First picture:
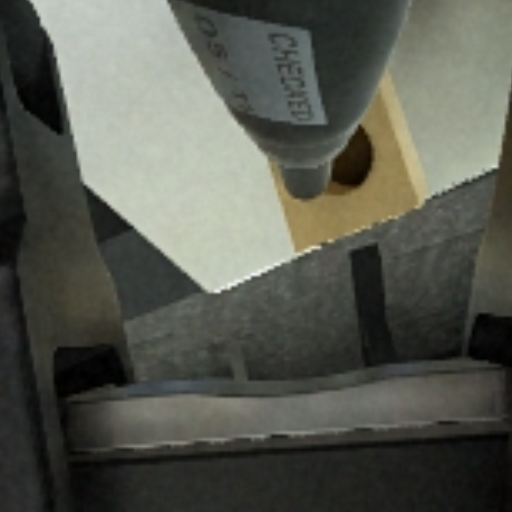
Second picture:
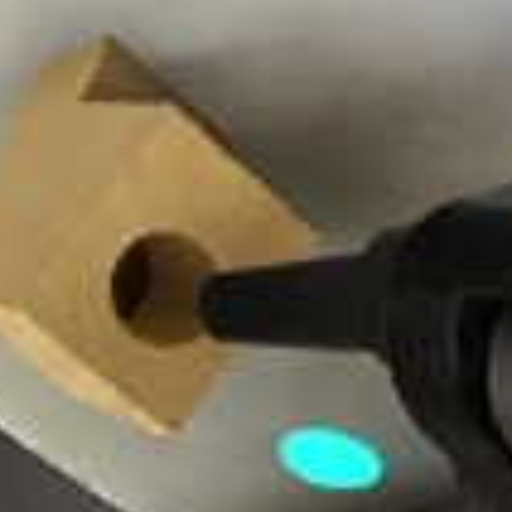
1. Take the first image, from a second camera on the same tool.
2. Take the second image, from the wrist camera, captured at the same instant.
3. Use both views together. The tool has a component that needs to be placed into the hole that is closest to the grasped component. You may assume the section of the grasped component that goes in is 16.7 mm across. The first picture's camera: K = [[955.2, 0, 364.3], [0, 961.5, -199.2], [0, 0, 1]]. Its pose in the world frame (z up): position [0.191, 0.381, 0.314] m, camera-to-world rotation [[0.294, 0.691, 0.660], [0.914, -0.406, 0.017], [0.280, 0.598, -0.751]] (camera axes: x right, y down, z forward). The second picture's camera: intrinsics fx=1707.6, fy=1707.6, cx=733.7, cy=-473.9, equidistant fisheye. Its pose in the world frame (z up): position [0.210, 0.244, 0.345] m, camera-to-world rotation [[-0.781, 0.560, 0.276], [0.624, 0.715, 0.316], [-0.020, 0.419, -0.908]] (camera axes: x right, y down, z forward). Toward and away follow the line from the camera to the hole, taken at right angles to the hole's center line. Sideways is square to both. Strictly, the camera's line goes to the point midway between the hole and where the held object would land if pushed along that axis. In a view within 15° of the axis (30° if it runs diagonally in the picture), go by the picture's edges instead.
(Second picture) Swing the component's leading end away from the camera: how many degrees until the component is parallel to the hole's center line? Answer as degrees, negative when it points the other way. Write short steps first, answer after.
If it were straight, the component would be seen about 26° from end-on
It's seen about 50° from end-on
Its back end leans 50 - 26 = 24° further from the camera, so its leading end points nearer to the camera
=> 24

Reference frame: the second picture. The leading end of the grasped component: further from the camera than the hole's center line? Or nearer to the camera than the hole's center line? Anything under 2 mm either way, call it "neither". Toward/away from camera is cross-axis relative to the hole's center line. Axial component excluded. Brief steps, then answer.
Leading end at (223, 307), hole at (166, 289)
Gap along the axis ≈ 28.7 mm
Pushed straight in, it lands at (142, 287)
Its miss has a component of 24.2 px nearer to the camera
Scale that way ≈ 6.14 px/mm
Offset = 24.2 / 6.14 = 3.9 mm
=> nearer

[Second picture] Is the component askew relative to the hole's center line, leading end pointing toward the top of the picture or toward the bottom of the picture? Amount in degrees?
11° down

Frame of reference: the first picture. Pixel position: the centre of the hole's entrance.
(336, 155)

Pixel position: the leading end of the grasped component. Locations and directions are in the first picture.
(305, 176)

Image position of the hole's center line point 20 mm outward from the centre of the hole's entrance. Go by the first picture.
(323, 159)

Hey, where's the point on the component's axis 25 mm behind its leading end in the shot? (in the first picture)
(303, 127)

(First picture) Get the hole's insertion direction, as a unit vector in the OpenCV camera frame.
[0.12, 0.30, 0.95]

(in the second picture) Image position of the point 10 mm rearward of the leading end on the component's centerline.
(281, 306)

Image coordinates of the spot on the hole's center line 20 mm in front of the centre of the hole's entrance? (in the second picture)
(222, 303)

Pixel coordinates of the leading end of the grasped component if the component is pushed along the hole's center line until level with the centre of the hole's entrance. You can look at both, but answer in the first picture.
(326, 169)

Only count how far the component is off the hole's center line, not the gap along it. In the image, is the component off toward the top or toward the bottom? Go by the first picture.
Bottom

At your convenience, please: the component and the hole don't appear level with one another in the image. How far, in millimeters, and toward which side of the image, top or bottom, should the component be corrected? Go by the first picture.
Toward the top, 3.2 mm

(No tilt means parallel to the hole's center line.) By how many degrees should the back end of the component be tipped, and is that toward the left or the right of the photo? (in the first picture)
7°, toward the left.

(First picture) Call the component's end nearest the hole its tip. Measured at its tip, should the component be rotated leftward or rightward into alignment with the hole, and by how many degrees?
Rightward, 7°
